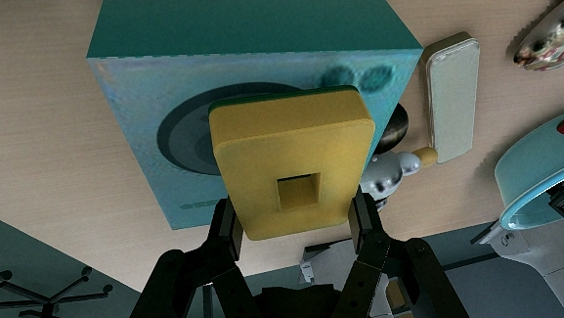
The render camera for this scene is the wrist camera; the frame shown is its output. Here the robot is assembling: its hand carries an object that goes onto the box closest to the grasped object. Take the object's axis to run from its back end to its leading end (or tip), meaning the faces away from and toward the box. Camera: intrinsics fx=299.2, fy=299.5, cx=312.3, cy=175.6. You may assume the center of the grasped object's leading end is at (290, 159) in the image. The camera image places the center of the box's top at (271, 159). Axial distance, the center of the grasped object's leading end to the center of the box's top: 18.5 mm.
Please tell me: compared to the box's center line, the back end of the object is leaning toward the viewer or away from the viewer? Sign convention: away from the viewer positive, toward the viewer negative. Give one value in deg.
+2
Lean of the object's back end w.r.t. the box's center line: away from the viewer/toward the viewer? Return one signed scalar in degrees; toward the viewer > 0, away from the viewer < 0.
-2
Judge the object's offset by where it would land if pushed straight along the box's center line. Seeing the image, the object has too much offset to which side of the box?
The right
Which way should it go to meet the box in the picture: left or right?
Left
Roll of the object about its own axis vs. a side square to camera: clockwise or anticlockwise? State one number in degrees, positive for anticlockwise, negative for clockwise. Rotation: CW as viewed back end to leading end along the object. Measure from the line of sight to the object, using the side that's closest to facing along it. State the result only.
-5
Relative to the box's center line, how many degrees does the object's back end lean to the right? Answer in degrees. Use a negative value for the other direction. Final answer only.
-2
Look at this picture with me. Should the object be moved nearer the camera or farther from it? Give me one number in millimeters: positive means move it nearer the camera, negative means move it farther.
-19.2 mm
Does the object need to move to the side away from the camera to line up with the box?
Yes
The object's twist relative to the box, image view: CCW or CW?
CCW
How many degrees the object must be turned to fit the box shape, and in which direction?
6° clockwise
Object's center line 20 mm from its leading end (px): (296, 190)
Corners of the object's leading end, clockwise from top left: (203, 101), (362, 80), (338, 192), (244, 209)
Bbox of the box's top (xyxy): [75, 48, 423, 230]
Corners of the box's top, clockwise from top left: (75, 56), (423, 48), (353, 202), (172, 230)
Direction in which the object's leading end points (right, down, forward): [-0.22, -0.83, 0.52]
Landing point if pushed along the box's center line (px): (283, 135)
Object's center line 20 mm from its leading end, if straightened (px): (297, 189)
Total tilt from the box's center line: 3°
